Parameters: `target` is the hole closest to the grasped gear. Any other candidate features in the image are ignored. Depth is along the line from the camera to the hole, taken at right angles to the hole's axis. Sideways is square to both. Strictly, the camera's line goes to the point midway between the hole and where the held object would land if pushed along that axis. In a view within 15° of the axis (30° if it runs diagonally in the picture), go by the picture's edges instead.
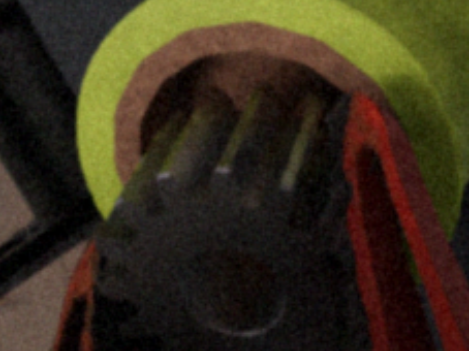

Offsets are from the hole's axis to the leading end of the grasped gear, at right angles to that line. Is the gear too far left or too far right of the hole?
right

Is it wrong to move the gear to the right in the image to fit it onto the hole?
Yes

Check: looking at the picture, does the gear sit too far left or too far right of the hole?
Too far right

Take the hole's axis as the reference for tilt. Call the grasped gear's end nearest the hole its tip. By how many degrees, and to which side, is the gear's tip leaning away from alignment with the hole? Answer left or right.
4 degrees, left

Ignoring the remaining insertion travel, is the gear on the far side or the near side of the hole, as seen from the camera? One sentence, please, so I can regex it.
It is on the far side.

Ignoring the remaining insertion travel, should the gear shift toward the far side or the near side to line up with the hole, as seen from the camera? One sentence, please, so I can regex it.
It should shift toward the near side.

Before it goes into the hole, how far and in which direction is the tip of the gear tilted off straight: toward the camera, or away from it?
2° toward the camera

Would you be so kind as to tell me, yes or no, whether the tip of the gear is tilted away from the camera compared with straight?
No

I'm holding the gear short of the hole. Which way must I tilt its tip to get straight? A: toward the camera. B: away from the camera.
B
